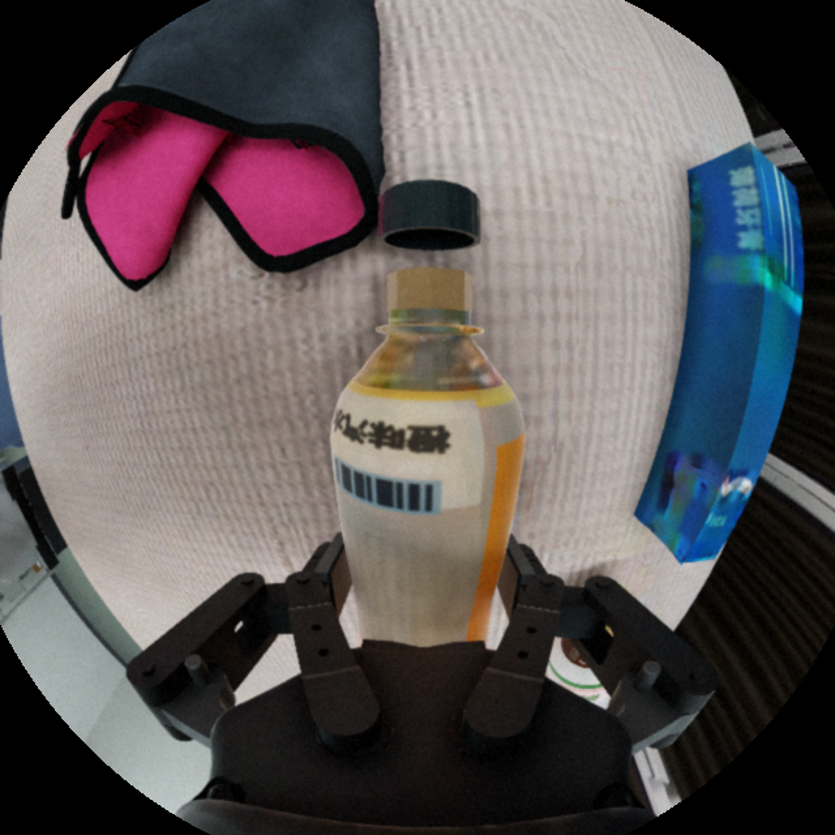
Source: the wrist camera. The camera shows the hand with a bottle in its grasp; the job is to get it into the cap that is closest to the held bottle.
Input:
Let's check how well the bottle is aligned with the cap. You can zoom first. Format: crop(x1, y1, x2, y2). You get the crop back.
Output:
crop(200, 140, 650, 590)
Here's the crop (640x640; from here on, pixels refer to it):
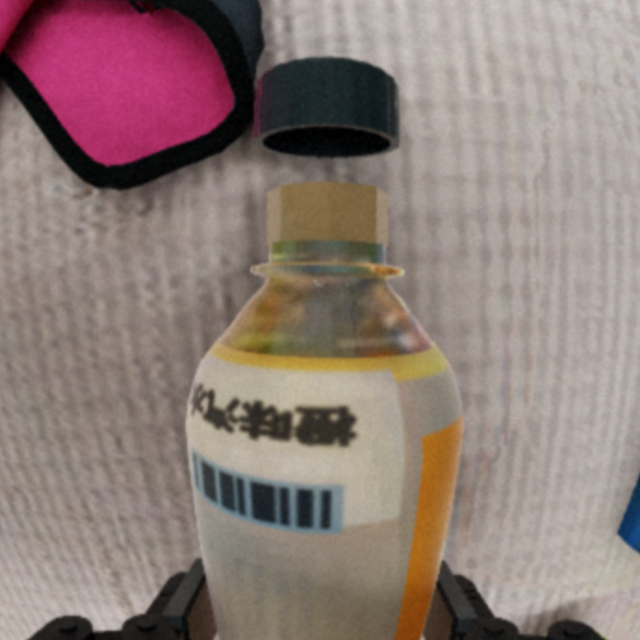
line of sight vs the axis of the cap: 76°
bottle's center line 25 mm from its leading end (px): (326,306)
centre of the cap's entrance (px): (326,143)
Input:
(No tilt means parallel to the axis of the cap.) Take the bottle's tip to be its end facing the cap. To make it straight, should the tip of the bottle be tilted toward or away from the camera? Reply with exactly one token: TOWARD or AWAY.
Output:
TOWARD
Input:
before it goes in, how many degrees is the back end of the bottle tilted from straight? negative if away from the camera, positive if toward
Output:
+2°
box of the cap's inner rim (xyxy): [262, 126, 390, 156]
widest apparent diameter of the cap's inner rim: 128 px
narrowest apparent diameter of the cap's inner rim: 30 px
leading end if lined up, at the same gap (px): (326,192)
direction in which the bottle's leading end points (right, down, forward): [0.01, -0.96, -0.26]
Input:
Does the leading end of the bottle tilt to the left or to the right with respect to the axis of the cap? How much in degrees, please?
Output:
0°
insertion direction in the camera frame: [0.01, -0.95, -0.30]
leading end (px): (327,192)
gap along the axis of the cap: 11.3 mm
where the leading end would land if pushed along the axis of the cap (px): (328,143)
